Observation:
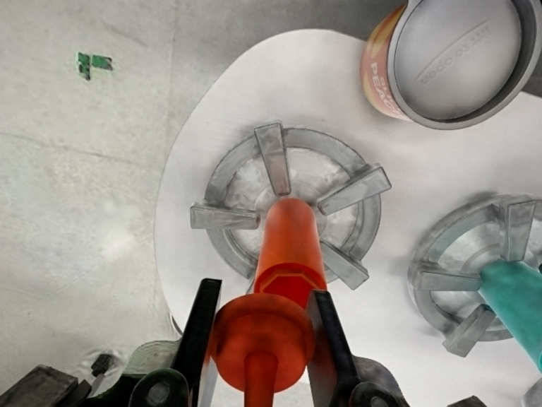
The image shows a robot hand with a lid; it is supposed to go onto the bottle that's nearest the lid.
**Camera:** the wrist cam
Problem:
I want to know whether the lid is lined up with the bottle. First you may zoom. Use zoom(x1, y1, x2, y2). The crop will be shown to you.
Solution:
zoom(90, 87, 410, 407)
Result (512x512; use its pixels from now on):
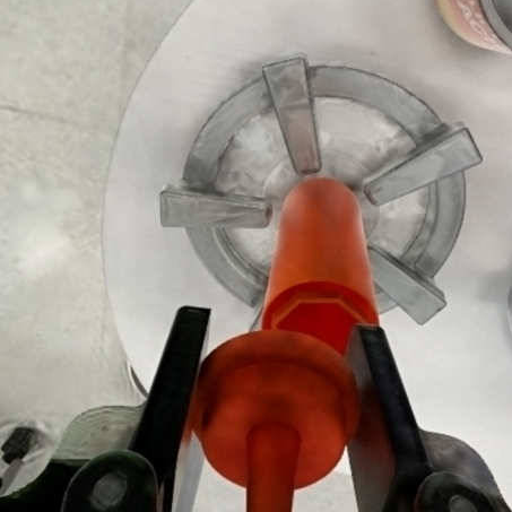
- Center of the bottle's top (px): (319, 338)
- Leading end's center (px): (275, 394)
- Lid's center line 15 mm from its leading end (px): (274, 458)
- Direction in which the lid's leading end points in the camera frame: [-0.02, -0.35, 0.93]
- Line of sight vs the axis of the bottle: 40.3°
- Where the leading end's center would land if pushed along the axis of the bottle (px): (284, 302)
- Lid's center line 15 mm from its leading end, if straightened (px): (268, 459)

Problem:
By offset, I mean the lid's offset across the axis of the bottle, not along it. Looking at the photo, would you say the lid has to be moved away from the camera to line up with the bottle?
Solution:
Yes

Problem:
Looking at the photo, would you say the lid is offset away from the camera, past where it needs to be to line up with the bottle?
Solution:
No

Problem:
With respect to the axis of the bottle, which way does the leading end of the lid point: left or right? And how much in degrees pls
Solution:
4.2° left
